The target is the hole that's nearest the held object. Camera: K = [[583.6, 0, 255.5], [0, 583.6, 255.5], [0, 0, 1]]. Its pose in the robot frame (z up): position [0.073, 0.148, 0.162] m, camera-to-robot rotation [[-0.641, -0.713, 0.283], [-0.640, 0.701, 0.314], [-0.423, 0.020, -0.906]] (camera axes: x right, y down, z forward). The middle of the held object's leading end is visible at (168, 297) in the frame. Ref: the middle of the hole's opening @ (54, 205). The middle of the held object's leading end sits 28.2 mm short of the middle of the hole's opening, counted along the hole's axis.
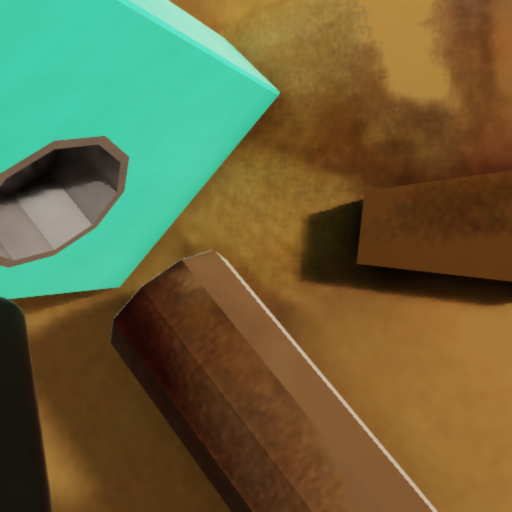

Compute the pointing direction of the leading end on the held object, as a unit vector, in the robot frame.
[1.00, -0.02, -0.02]
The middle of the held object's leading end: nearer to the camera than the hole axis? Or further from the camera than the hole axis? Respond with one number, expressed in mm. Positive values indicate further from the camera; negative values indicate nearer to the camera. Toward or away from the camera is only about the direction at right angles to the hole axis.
20.5
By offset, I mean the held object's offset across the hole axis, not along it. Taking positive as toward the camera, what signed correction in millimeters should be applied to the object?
+20.5 mm
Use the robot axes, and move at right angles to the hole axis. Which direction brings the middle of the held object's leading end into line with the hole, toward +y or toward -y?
-y
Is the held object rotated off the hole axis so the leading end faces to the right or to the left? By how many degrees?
1.3° right
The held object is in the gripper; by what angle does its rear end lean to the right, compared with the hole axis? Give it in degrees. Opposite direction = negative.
-1.3
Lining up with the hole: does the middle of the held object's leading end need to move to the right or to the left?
left
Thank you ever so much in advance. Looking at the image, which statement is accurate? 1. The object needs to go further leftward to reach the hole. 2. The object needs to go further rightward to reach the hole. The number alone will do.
1
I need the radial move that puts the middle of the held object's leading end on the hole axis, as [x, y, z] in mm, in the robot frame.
[0.0, -3.9, 21.5]
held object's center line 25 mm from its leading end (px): (228, 374)
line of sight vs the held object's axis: 70.5°
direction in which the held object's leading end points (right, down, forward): [-0.62, -0.72, 0.30]
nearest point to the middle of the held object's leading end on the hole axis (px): (124, 293)
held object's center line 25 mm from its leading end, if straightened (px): (230, 372)
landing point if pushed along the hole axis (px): (105, 220)
